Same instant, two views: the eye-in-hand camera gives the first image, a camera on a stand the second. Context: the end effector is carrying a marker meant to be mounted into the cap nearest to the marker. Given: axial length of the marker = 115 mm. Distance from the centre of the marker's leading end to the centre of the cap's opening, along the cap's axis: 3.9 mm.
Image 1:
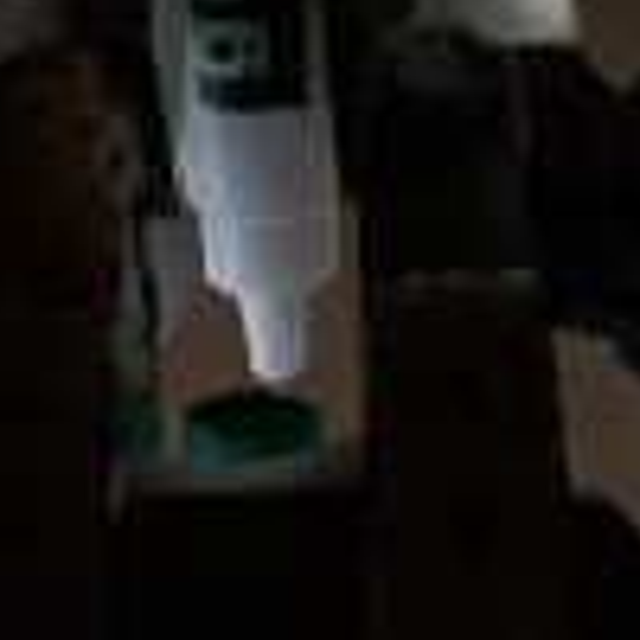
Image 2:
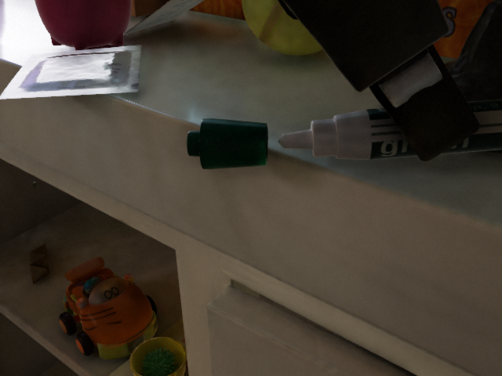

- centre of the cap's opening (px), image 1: (252, 413)
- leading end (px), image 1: (279, 386)
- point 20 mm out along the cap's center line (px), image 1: (255, 225)
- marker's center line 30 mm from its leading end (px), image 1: (262, 98)
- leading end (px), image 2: (277, 141)
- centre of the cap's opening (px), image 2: (267, 144)
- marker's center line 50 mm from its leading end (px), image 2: (422, 130)
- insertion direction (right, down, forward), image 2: [-1.00, -0.02, 0.07]
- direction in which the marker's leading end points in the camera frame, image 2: [-1.00, 0.07, 0.05]
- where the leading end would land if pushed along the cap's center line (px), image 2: (266, 141)
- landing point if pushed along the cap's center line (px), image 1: (278, 422)
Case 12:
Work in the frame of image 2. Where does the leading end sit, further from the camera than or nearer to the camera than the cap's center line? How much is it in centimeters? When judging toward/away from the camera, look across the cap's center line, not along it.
nearer, 0.35 cm
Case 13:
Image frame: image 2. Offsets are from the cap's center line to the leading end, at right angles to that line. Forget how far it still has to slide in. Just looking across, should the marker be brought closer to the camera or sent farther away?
farther away
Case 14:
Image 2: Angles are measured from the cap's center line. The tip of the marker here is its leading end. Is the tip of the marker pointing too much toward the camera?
Yes
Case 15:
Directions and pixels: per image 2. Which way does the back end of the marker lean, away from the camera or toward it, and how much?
Away from the camera, 2 degrees.
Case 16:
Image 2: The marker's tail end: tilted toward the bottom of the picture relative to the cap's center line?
no
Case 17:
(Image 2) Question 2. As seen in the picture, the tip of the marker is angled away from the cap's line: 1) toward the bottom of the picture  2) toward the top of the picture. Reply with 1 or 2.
1
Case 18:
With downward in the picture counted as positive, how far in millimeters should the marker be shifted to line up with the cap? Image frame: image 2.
+1.1 mm
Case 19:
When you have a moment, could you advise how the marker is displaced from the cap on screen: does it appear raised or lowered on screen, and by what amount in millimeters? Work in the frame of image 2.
Raised, 1.1 mm
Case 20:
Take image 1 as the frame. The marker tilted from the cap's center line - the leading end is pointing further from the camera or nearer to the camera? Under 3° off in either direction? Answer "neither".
further
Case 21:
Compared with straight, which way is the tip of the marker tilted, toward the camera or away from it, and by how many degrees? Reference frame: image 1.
Away from the camera, 4°
